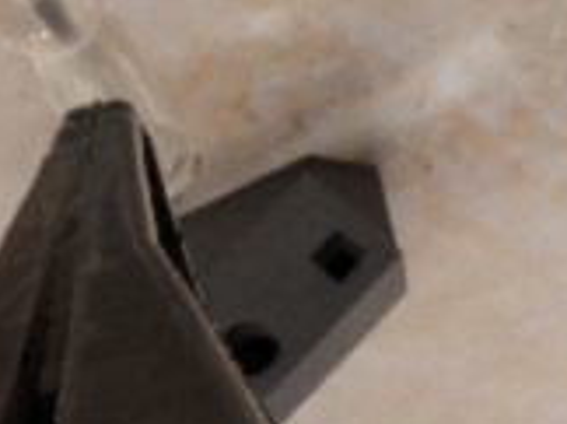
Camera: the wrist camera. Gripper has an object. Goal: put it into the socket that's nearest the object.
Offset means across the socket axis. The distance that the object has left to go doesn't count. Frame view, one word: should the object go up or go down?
down
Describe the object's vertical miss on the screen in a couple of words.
Too far up
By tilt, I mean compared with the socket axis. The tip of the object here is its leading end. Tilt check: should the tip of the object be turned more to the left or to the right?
right
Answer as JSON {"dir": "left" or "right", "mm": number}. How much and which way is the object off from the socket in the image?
{"dir": "right", "mm": 4.8}
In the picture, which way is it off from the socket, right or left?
right
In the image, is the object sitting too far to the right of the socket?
Yes
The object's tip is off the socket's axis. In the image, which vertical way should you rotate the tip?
Down
